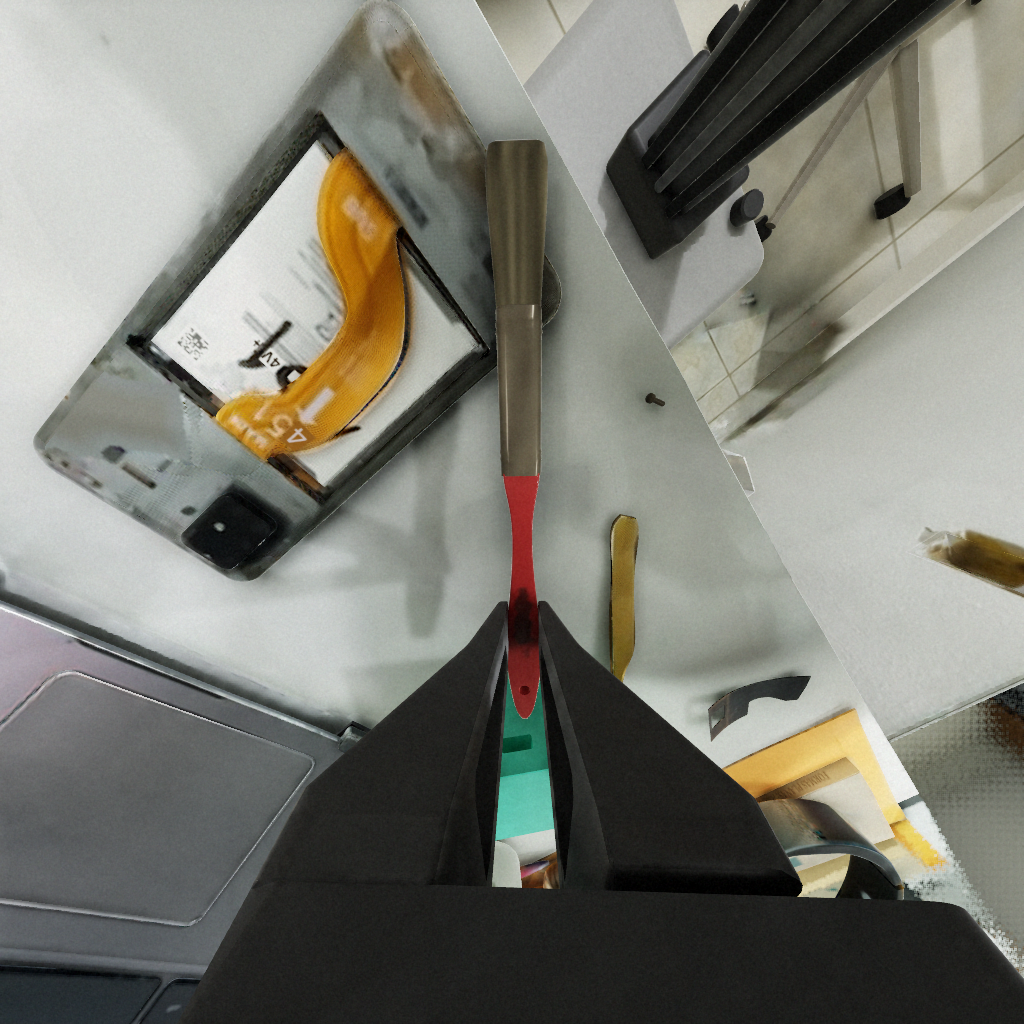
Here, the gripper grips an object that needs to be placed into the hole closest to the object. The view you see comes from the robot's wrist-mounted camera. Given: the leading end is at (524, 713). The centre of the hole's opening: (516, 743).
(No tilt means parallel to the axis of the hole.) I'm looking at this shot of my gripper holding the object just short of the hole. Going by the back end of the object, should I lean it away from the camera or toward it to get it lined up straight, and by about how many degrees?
Toward the camera, 8°

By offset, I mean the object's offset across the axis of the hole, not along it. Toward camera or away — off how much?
2 mm away from the camera.

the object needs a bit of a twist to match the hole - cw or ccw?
ccw

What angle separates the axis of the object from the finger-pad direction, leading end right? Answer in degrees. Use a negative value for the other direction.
0

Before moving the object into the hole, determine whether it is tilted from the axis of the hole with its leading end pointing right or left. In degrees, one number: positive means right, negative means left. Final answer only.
0

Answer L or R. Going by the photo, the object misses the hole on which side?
R

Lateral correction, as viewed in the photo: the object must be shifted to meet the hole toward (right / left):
Left

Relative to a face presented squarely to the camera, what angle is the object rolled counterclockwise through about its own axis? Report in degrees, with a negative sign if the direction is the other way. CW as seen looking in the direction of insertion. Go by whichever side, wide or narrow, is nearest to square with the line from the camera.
1
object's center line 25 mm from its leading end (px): (523, 662)
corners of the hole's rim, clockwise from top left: (500, 738), (531, 733), (533, 748), (501, 753)
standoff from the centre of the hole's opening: 1.7 cm
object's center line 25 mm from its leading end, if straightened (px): (523, 670)
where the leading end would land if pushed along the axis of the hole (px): (525, 739)
